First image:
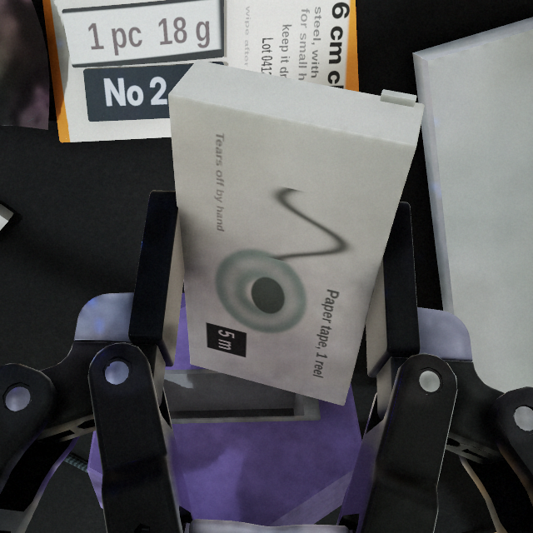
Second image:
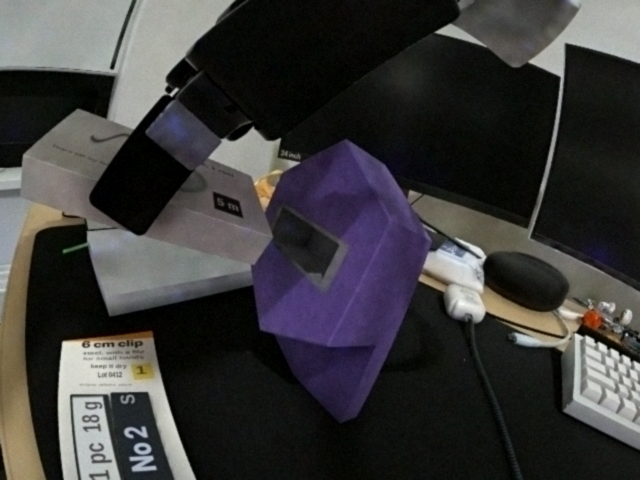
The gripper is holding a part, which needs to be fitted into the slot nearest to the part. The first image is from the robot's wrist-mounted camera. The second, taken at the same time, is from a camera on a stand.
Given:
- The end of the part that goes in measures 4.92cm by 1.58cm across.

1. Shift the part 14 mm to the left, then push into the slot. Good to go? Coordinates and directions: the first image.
Not yet. Turn the part 19° anticlockwise, as seen from its tail end. Then make that move, and slide it straight in.

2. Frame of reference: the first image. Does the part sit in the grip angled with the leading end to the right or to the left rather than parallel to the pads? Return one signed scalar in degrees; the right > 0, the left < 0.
-1

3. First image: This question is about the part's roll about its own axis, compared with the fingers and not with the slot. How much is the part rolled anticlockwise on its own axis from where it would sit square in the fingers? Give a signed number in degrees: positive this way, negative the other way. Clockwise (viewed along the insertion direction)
-14
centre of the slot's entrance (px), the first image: (228, 394)
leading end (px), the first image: (272, 364)
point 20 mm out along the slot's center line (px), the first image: (228, 360)
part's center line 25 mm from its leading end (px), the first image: (277, 315)
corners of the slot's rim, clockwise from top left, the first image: (154, 374), (299, 371), (304, 415), (150, 419)
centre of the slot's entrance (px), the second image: (298, 240)
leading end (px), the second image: (252, 215)
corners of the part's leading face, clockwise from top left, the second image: (251, 175), (274, 237), (254, 266), (237, 200)
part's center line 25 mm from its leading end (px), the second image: (201, 197)
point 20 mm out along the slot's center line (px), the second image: (260, 228)
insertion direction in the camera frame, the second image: [0.75, 0.24, 0.62]
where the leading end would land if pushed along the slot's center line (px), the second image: (286, 226)
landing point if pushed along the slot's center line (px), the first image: (268, 397)

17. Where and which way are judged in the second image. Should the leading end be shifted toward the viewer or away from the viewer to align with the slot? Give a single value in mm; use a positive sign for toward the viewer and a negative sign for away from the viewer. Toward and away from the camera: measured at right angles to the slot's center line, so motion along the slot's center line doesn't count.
13

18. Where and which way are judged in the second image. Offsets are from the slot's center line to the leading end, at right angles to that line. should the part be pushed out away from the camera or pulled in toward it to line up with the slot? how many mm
pulled in toward the camera, 13 mm
